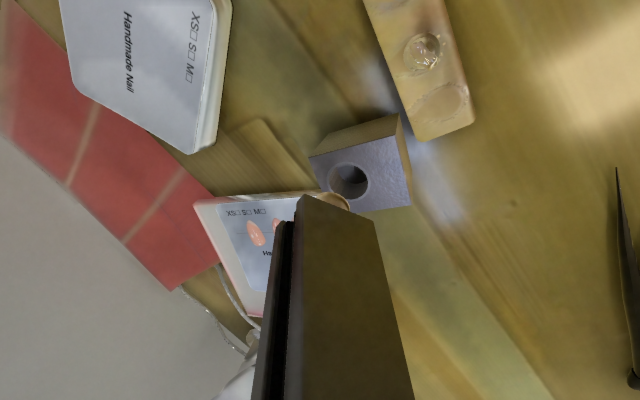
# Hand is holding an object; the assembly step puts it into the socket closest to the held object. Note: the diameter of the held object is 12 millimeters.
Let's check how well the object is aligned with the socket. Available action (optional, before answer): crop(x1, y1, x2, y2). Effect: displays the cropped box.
crop(260, 140, 380, 260)
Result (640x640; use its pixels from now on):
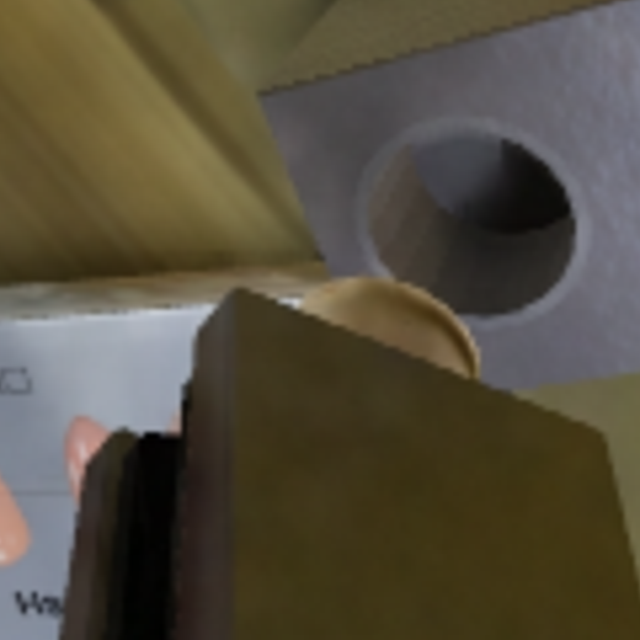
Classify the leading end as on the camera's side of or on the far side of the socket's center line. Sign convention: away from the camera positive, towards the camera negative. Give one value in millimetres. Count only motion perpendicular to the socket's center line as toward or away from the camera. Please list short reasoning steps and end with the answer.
Leading end at x=381, y=358, socket at x=469, y=226
Gap along the axis ≈ 21.9 mm
Pushed straight in, it lands at x=457, y=196
Its miss has a component of 22.8 px towards the camera
Scale that way ≈ 11.97 px/mm
Offset = 22.8 / 11.97 = 1.9 mm
Final answer: -1.9
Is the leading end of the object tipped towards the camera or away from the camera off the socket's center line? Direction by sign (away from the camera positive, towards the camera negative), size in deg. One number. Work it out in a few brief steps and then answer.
Leading end at x=381, y=358
10 mm back along its center line: x=335, y=471
If it were straight, that would be at x=334, y=458
The difference has a component of 11.9 px away from the camera
At about 13.97 px/mm, that's 11.9 / 13.97 = 0.9 mm
Its back end leans asin(0.9 / 10) = 5° that way, so its leading end points towards the camera
Final answer: -5
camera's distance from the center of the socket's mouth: 10.0 cm
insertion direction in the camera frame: [0.29, -0.51, 0.81]
